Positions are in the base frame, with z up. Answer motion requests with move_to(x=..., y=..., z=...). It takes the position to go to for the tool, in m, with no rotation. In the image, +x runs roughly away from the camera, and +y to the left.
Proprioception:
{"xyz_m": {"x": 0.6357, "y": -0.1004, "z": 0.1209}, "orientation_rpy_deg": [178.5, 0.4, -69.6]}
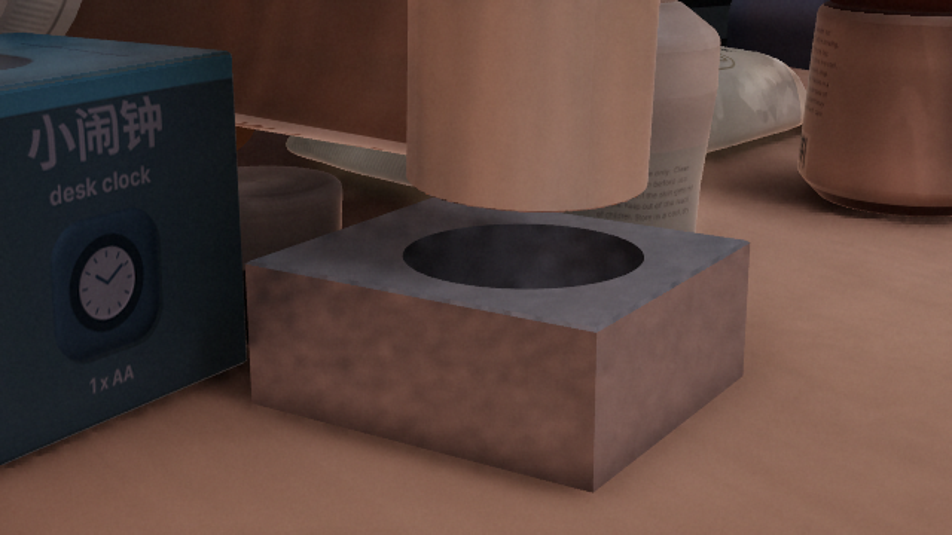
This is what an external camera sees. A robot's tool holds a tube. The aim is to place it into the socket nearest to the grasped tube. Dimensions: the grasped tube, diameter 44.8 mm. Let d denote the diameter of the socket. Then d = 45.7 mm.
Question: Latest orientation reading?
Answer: [178.5, 0.4, -69.6]
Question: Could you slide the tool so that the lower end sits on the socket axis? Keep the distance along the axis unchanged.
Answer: move_to(x=0.6364, y=-0.0998, z=0.1209)
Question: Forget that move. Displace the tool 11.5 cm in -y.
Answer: move_to(x=0.6357, y=-0.2154, z=0.1209)
